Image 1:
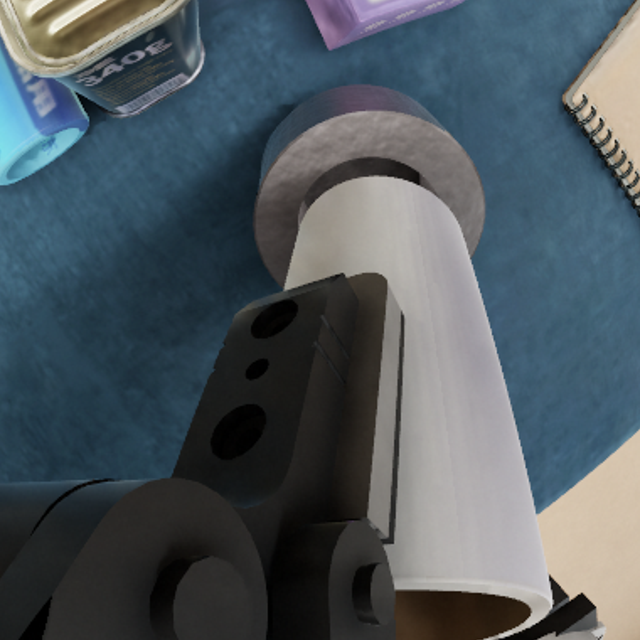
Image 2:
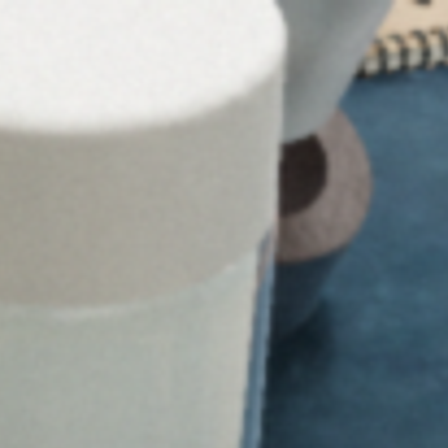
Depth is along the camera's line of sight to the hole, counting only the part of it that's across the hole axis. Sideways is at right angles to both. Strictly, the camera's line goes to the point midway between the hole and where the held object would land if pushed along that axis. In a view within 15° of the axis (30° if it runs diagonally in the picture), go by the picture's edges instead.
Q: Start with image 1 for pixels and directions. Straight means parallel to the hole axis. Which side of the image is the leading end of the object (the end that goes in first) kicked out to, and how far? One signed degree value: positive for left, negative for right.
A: -7°

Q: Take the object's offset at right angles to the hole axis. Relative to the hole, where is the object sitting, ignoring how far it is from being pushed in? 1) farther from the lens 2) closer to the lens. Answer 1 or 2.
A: 2

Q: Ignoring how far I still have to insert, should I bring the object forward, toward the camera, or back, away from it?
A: I should bring it back.
